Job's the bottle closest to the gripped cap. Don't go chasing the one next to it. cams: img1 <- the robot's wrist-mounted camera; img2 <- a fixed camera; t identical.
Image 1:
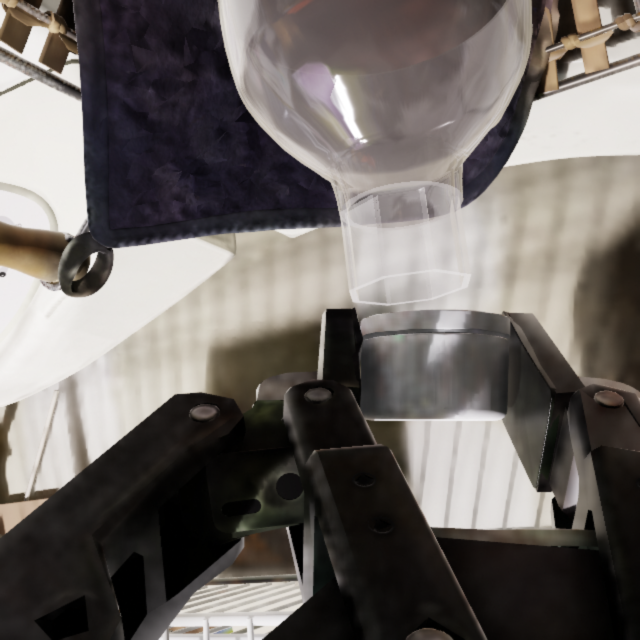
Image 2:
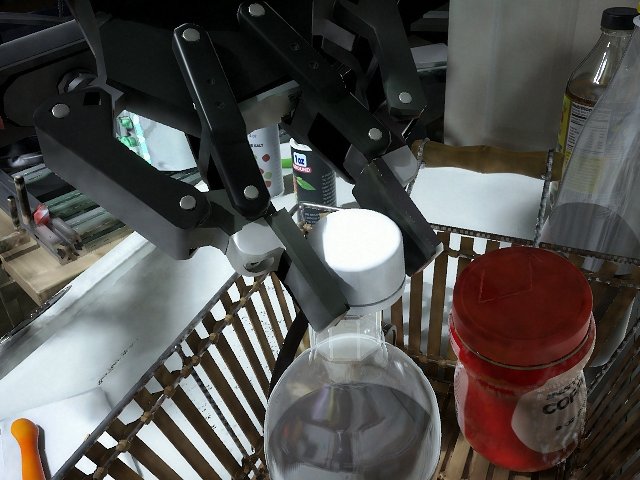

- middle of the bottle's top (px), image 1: [410, 289]
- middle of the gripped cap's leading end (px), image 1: [433, 320]
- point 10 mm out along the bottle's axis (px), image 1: [416, 335]
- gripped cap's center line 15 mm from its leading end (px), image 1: [435, 392]
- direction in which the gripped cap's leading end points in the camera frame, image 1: [0.00, -0.99, 0.14]
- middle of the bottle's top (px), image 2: [344, 299]
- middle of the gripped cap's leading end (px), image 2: [358, 281]
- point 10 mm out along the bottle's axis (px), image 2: [343, 275]
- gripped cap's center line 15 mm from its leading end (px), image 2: [355, 247]
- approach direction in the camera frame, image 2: [0.06, 0.84, 0.54]
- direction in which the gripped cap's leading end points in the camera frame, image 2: [0.09, 0.76, 0.64]
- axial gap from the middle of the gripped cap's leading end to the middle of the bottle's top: 7 mm
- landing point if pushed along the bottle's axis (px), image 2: [359, 297]
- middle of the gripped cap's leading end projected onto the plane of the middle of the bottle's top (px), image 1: [429, 290]
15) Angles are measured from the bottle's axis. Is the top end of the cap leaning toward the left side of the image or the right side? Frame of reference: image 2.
Left side
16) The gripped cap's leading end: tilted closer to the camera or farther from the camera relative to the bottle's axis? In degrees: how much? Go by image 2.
8° farther
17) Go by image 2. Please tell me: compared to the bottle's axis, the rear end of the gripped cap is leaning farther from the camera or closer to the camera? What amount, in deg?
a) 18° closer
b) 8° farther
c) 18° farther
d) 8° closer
d
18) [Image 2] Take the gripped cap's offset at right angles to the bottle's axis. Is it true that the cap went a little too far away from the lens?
Yes
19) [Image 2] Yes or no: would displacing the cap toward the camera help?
Yes
